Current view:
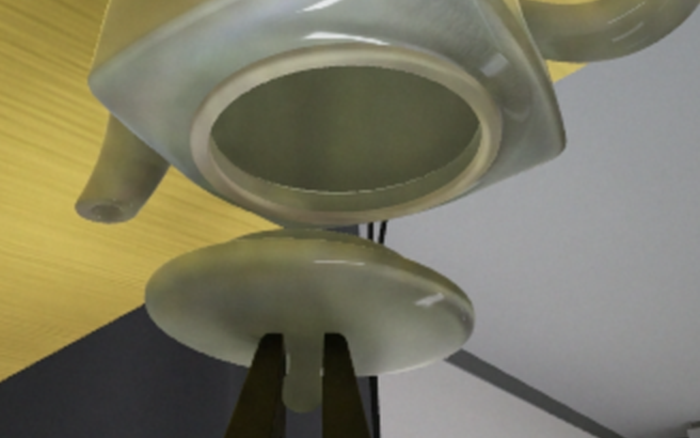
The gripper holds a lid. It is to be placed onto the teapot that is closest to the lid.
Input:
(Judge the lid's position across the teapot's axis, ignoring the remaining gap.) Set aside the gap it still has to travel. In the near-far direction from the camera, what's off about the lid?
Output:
It's too far from the camera.

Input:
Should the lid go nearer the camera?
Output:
Yes

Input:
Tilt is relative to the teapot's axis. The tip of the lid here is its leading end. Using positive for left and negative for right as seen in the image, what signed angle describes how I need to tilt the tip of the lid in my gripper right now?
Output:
5°

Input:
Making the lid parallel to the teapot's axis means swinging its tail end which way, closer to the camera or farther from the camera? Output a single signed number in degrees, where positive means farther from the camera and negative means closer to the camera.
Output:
+1

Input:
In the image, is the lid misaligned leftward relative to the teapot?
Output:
Yes

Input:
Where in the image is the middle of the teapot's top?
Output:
(346, 154)

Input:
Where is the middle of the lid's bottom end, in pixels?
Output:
(313, 277)

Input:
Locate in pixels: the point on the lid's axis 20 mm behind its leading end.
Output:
(303, 387)

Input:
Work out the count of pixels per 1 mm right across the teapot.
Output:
6.4

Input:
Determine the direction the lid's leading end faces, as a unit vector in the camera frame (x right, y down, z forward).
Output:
[0.07, -0.86, 0.50]

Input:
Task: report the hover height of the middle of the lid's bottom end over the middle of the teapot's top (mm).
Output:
9.2 mm

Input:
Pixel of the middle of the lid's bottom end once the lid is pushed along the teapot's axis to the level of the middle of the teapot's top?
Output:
(312, 232)

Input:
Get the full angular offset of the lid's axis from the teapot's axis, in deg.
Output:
5 degrees
